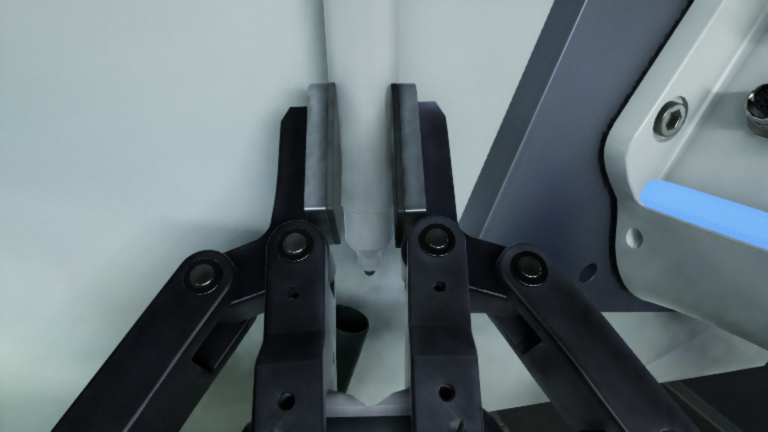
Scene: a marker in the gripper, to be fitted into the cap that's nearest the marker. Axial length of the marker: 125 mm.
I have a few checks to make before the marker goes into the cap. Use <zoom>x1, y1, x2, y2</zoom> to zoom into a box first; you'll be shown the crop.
<zoom>230, 190, 420, 380</zoom>
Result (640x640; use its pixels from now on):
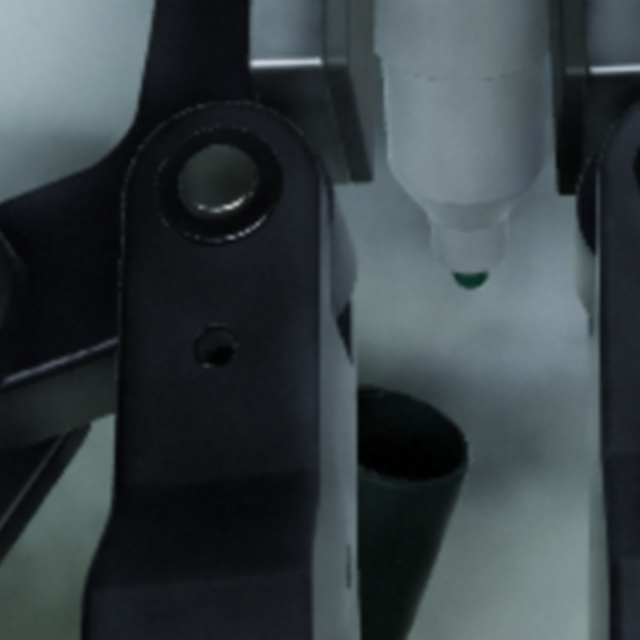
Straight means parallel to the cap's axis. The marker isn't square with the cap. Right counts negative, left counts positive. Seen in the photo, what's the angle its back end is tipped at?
16°
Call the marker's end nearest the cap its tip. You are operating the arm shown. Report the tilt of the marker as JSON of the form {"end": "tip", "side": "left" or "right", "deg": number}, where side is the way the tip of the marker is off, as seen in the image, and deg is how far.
{"end": "tip", "side": "right", "deg": 16}
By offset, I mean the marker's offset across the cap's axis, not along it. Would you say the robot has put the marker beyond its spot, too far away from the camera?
Yes
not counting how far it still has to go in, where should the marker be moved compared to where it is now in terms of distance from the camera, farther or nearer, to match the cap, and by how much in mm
nearer, 2.6 mm
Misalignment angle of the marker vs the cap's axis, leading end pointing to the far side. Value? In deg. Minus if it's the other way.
16
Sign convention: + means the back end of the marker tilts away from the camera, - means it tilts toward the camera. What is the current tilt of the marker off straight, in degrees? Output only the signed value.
-16
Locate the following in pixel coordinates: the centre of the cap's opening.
(394, 434)
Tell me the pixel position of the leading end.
(471, 283)
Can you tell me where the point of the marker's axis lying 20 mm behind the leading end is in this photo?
(466, 121)
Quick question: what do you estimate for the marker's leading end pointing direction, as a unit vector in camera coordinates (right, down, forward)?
[0.00, 0.83, 0.56]
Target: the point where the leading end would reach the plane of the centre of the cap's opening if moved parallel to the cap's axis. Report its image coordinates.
(420, 428)
